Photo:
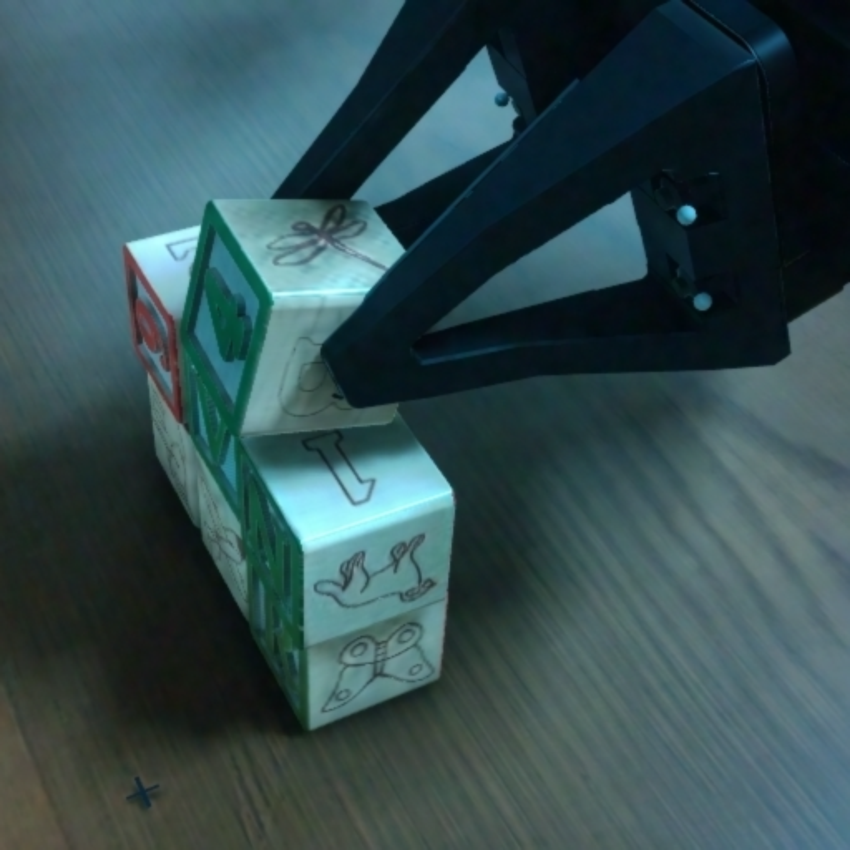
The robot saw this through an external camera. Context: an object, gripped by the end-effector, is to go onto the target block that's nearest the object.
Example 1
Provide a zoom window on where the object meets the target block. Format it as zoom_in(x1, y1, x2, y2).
zoom_in(110, 120, 640, 650)
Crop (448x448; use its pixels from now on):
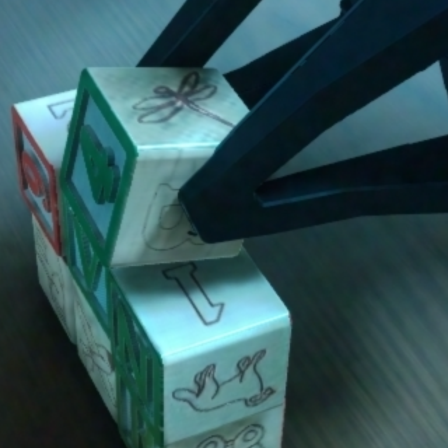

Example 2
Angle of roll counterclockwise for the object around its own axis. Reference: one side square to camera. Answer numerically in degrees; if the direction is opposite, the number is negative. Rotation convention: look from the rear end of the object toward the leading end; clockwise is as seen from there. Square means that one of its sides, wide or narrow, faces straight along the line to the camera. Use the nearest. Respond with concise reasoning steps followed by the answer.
Across its leading end, its midline runs from (80, 226) to (208, 217)
Square to the camera, that would run from (77, 203) to (214, 240)
So it's rolled about 31° counterclockwise
=> 31

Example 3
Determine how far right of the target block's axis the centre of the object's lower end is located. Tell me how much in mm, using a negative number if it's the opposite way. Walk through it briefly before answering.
Leading end at (146, 222), target block at (198, 290)
Gap along the axis ≈ 9.8 mm
Pushed straight on, it lands at (147, 256)
Its miss has a component of 51.1 px left
Scale that way ≈ 4.67 px/mm
Offset = 51.1 / 4.67 = 10.9 mm
=> -10.9

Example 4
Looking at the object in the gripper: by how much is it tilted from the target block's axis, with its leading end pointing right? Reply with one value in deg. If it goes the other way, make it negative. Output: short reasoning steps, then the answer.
Leading end at (146, 222)
20 mm back along its center line: (167, 144)
If it were straight, that would be at (144, 146)
The difference has a component of 22.4 px right
At about 4.99 px/mm, that's 22.4 / 4.99 = 4.5 mm
Its rear end leans asin(4.5 / 20) = 13° that way, so its leading end points left
=> -13

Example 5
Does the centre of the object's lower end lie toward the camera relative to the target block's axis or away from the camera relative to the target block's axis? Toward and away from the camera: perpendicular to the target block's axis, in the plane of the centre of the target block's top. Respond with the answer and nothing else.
Away

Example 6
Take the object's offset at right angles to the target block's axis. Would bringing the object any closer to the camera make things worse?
No

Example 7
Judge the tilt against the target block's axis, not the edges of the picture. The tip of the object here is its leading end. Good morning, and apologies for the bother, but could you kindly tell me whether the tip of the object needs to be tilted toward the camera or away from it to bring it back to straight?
Away

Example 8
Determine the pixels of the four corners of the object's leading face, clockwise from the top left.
(57, 184), (182, 177), (237, 260), (105, 273)

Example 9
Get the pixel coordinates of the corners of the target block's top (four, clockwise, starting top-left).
(105, 266), (233, 229), (293, 314), (158, 358)

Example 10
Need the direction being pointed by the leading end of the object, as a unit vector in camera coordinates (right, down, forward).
[-0.27, 0.77, 0.58]

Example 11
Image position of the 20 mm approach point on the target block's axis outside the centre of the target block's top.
(199, 218)

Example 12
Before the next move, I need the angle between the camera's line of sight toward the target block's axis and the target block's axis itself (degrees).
46°

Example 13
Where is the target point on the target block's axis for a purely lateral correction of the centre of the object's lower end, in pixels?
(198, 256)
